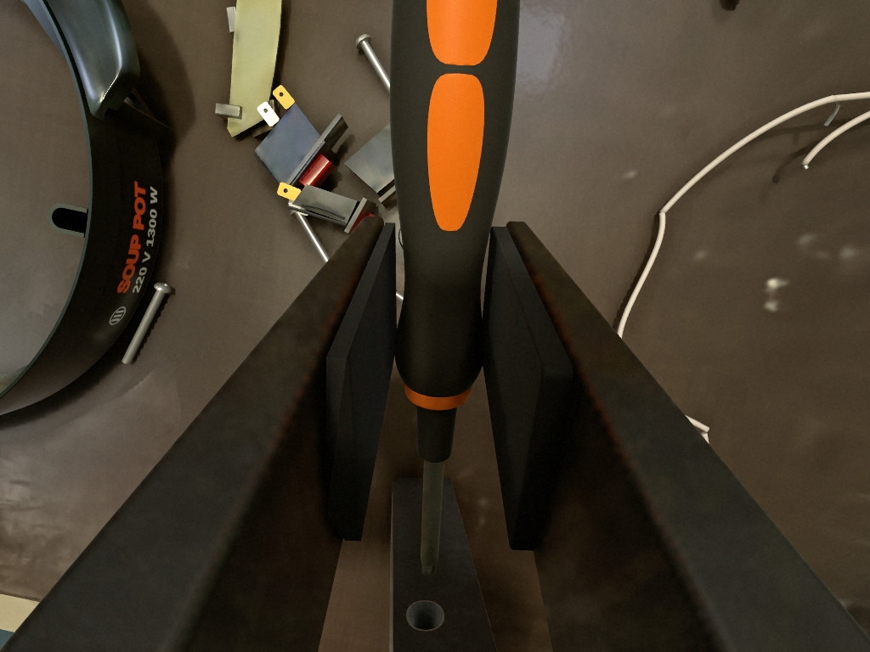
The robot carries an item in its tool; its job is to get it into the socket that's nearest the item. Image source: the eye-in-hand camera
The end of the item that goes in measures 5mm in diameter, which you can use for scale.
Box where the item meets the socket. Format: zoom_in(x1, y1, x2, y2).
zoom_in(340, 472, 520, 652)
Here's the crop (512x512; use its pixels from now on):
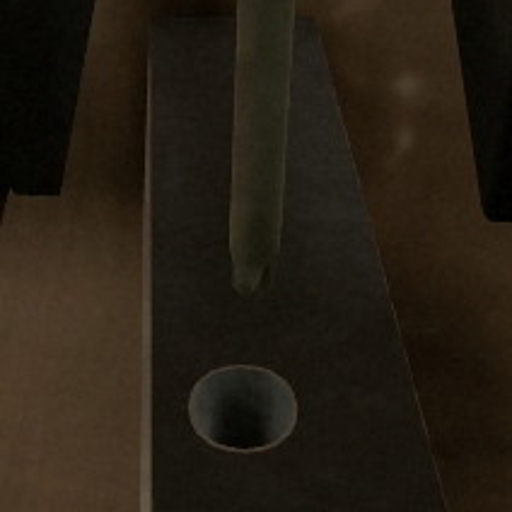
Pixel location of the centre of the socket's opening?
[243, 406]
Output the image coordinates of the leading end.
[252, 299]
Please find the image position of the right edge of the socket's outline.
[293, 409]
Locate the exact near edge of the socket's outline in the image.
[240, 449]
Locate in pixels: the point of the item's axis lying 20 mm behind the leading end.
[258, 159]
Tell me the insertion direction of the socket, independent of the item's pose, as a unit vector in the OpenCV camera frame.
[-0.05, 0.99, 0.14]
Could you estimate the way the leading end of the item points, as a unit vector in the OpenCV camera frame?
[-0.04, 0.91, 0.42]
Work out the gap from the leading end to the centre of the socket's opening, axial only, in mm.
12.3 mm
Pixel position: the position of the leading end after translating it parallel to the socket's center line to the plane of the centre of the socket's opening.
[246, 408]
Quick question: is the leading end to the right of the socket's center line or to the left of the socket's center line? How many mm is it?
right, 0.4 mm
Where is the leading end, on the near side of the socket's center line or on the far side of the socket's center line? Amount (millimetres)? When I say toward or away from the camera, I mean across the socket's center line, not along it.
near side, 0.1 mm
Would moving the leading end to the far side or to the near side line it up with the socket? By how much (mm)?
far side, 0.1 mm
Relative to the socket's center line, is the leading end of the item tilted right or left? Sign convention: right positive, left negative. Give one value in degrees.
0
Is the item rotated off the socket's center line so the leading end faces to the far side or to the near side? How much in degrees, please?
far side, 17°
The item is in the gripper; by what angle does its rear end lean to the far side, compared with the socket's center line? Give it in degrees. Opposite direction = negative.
-17
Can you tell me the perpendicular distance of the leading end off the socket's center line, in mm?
0.4 mm
